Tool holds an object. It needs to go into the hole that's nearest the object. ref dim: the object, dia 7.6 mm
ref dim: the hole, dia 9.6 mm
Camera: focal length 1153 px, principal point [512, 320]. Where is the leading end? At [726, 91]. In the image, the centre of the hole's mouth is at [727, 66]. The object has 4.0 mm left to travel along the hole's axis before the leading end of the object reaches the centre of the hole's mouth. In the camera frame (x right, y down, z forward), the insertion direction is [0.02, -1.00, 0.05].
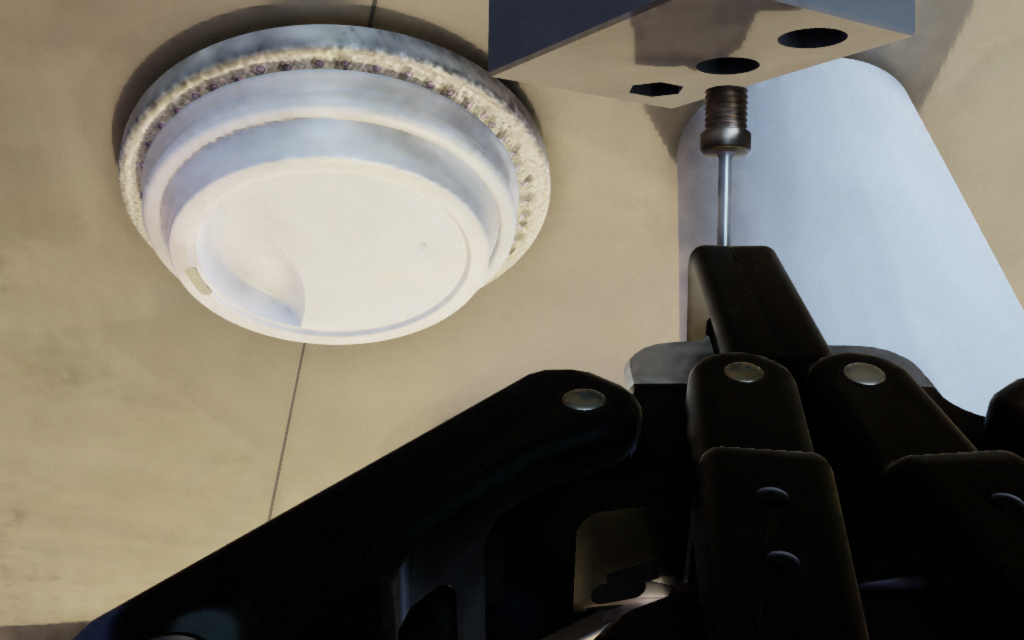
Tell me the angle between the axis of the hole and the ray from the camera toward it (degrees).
75
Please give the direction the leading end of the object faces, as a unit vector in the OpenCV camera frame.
[0.04, -0.99, 0.11]
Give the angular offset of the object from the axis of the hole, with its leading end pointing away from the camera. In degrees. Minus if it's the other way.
3
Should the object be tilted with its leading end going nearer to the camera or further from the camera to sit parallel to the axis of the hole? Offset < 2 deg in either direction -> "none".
nearer
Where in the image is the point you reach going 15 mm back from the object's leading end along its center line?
[724, 188]
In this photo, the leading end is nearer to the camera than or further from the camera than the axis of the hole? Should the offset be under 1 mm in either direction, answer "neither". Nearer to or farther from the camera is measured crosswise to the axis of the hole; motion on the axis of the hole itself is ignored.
neither
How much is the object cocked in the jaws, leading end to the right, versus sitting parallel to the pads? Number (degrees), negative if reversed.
1
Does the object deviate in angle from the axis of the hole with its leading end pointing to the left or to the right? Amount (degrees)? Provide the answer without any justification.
1 deg right
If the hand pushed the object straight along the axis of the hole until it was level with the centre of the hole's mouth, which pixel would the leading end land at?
[726, 66]
